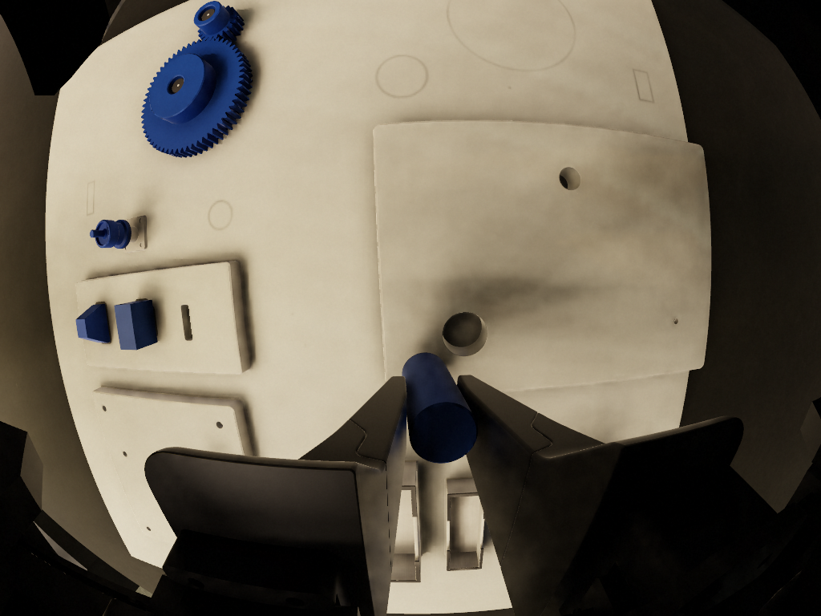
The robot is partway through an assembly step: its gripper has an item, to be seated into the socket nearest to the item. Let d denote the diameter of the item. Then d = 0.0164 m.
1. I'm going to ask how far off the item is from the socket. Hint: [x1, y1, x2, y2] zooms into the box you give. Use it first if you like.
[350, 210, 580, 440]
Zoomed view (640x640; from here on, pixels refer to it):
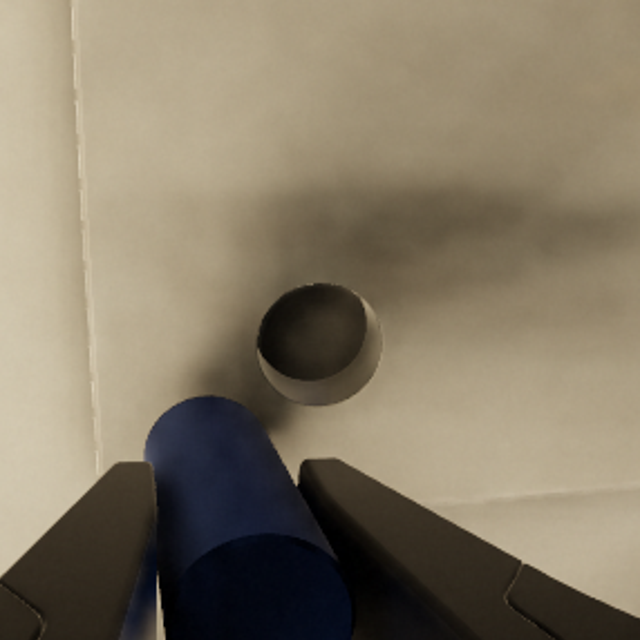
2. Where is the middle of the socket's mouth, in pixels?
(320, 345)
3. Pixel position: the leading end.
(206, 455)
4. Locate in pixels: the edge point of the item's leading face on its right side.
(268, 442)
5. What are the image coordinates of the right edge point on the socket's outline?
(381, 333)
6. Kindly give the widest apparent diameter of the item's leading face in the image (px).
127
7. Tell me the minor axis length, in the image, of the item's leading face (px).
119
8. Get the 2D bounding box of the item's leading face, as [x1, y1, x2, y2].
[143, 394, 269, 514]
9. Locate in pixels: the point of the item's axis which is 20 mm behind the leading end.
(224, 508)
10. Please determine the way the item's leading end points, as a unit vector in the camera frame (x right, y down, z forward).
[-0.06, -0.12, 0.99]
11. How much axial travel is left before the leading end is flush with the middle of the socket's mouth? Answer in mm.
Can't tell exactly when looking along the axis: roughly 2 to 17 mm. A side view would help.
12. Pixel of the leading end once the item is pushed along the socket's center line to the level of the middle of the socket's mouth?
(207, 438)
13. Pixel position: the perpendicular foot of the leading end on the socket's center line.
(326, 357)
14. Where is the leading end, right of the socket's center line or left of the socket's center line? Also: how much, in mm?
17.4 mm left
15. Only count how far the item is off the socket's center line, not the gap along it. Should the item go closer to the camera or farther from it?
Closer
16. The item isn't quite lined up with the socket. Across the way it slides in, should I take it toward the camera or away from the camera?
toward
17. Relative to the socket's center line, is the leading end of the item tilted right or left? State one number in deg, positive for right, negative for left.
-6
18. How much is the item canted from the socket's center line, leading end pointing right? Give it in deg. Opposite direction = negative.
-6
